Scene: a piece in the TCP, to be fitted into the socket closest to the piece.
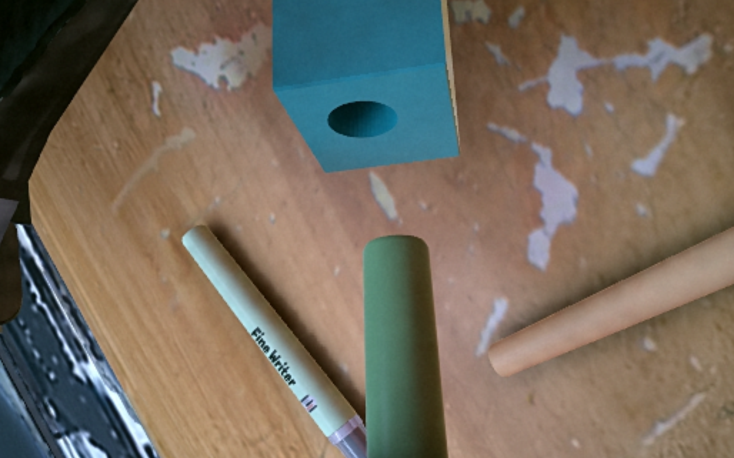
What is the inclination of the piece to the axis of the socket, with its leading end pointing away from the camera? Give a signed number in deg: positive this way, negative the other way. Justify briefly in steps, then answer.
Leading end at (395, 244)
20 mm back along its center line: (403, 386)
If it were straight, that would be at (403, 386)
The difference has a component of 0.4 px towards the camera
At about 0.96 px/mm, that's 0.4 / 0.96 = 0.4 mm
Its back end leans asin(0.4 / 20) = 1° that way, so its leading end points away from the camera
Final answer: 1

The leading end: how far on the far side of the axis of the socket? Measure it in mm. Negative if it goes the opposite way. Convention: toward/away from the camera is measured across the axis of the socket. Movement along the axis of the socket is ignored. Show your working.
Leading end at (395, 244), socket at (362, 120)
Gap along the axis ≈ 25.0 mm
Pushed straight in, it lands at (386, 88)
Its miss has a component of 30.1 px towards the camera
Scale that way ≈ 3.43 px/mm
Offset = 30.1 / 3.43 = 8.8 mm
Final answer: -8.8

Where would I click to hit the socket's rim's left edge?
(327, 121)

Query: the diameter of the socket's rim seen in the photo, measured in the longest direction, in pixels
71 px

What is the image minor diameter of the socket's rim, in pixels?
37 px

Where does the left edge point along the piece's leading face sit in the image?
(362, 245)

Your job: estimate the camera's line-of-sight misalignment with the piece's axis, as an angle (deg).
69 degrees

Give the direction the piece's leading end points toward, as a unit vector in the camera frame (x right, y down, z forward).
[-0.05, -0.95, 0.30]
